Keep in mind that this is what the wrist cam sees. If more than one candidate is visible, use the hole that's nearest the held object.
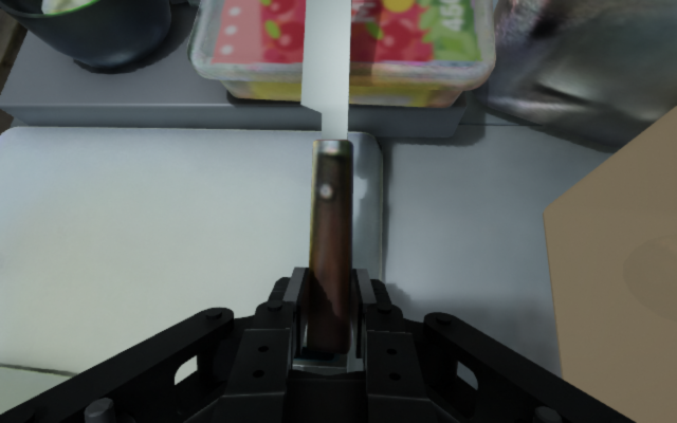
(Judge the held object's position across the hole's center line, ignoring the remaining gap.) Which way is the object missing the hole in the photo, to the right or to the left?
It's missing it to the right.
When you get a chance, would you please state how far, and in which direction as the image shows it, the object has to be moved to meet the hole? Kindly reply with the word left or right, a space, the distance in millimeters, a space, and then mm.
left 8 mm
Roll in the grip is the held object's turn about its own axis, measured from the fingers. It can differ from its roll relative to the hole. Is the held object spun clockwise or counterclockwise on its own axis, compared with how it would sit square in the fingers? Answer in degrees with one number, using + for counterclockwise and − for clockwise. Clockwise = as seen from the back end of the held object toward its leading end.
-13
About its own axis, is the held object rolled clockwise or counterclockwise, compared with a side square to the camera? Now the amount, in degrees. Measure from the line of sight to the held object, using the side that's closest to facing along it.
clockwise, 13°
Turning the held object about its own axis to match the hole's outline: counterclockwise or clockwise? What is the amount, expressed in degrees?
counterclockwise, 8°
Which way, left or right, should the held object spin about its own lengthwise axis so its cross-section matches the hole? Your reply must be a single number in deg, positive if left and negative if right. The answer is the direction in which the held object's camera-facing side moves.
-8
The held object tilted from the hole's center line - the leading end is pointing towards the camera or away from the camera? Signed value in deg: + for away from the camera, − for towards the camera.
1
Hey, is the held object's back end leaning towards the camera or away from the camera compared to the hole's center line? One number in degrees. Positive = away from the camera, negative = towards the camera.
-1
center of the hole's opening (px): (312, 353)
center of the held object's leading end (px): (329, 349)
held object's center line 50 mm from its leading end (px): (331, 244)
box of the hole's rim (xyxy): [286, 346, 335, 361]
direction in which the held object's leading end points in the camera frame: [-0.02, 1.00, 0.09]
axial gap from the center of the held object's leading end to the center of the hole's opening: 2 mm
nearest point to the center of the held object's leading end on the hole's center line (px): (312, 349)
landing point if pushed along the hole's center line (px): (329, 353)
